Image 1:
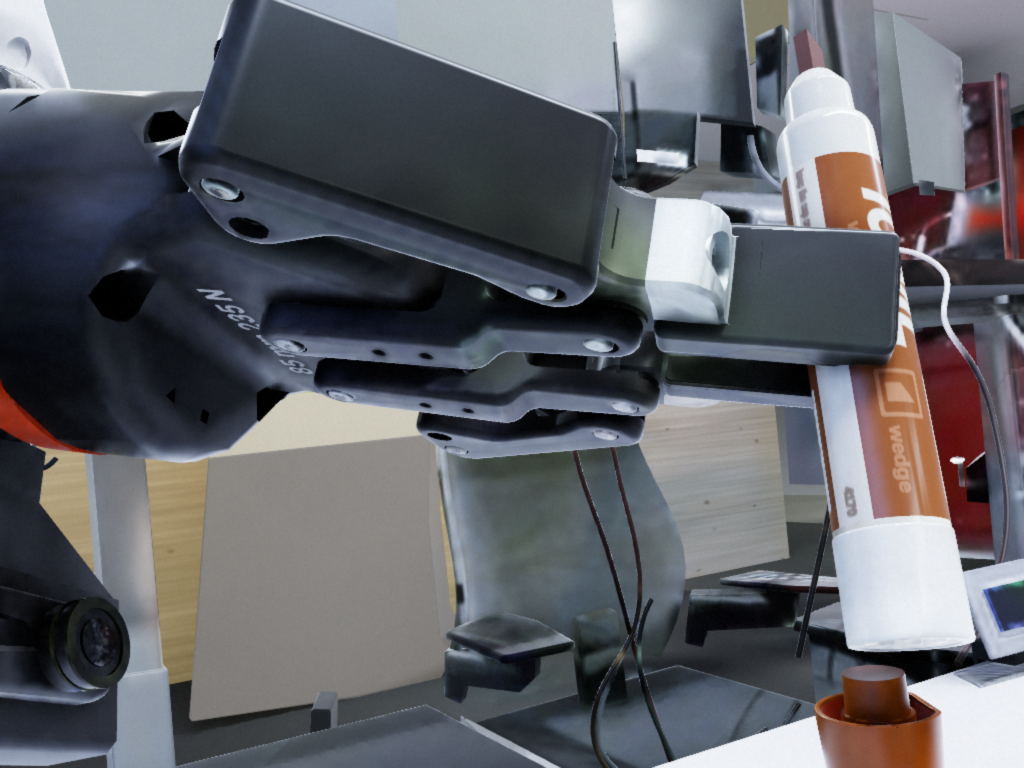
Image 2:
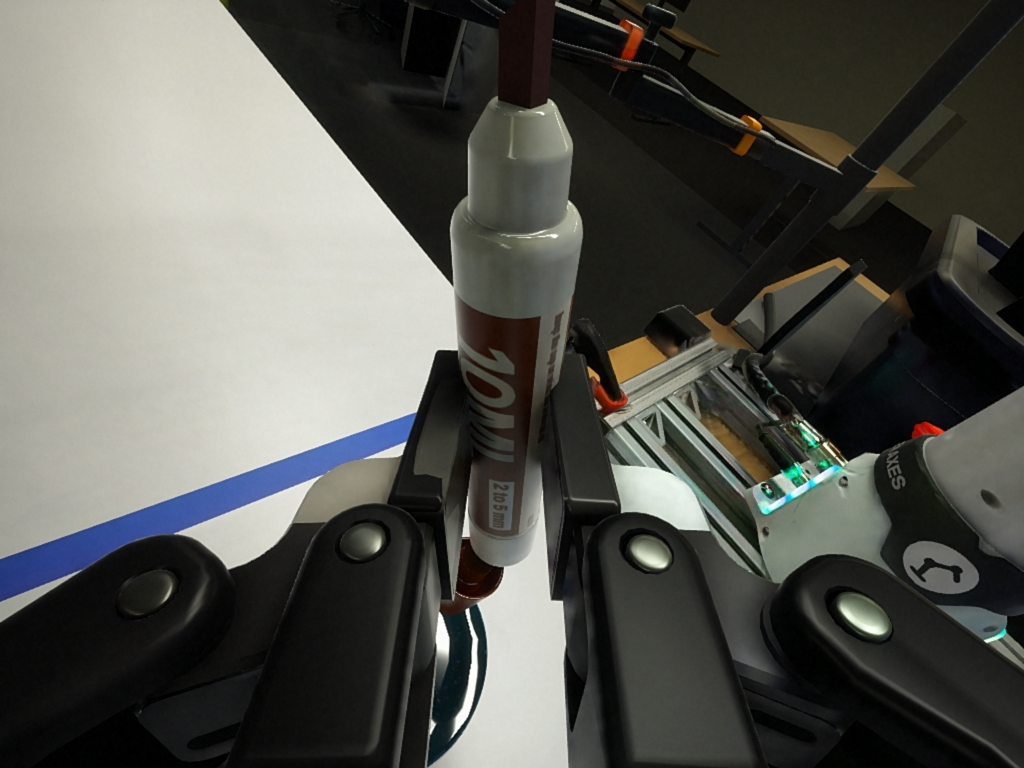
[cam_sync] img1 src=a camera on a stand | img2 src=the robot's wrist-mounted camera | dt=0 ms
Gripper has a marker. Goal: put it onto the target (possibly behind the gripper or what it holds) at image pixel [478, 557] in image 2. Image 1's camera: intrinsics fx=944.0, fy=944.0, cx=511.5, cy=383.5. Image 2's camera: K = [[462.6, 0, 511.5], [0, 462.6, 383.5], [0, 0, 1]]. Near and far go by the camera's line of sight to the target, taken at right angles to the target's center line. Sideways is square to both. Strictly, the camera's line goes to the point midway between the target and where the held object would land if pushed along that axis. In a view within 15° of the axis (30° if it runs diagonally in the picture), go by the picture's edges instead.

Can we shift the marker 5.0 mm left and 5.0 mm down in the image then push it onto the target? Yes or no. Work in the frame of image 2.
No. Tilt the marker's tail end 19° right, pivoting on its lower end. Then make that move, and slide it straight on.
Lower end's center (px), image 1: (910, 645)
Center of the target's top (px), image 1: (872, 672)
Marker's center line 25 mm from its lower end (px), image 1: (882, 482)
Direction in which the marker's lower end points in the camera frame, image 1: [0.02, 0.93, -0.37]
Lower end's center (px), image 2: (502, 534)
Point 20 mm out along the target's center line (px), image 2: (504, 526)
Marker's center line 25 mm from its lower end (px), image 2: (504, 486)
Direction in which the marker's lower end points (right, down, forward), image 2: [-0.04, 0.68, 0.73]
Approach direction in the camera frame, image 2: [-0.36, 0.63, 0.69]
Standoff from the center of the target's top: 5.1 mm
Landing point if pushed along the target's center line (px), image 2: (496, 541)
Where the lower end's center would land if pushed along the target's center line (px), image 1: (914, 679)
